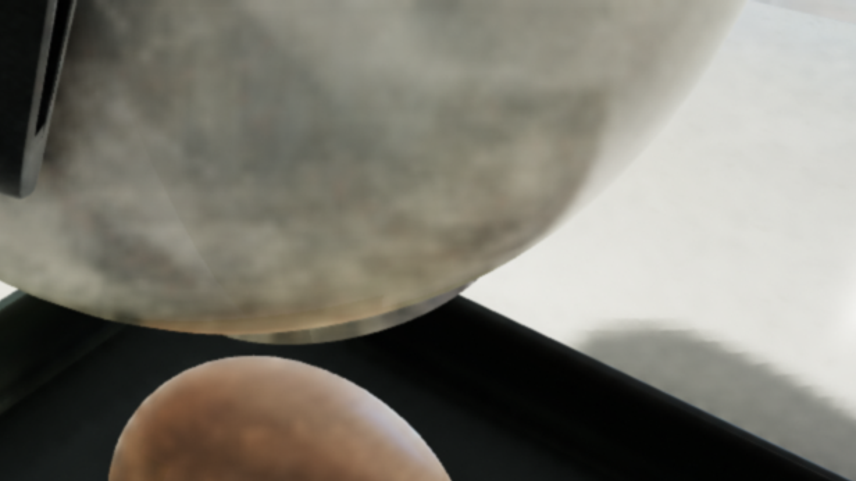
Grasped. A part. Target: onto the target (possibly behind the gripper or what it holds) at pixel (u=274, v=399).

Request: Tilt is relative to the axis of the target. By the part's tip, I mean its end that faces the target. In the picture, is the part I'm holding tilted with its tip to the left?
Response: No

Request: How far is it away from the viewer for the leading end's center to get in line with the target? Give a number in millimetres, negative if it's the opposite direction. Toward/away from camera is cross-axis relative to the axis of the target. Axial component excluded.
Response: 0.5

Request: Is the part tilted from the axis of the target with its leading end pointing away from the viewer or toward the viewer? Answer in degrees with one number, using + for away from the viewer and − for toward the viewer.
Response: -2

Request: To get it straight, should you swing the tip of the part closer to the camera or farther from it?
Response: farther
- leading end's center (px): (333, 231)
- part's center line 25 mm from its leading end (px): (293, 51)
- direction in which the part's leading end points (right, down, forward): [0.17, 0.80, 0.58]
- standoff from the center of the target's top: 29.8 mm
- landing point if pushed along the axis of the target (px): (320, 405)
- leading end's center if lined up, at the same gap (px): (282, 226)
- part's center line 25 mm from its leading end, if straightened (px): (347, 52)
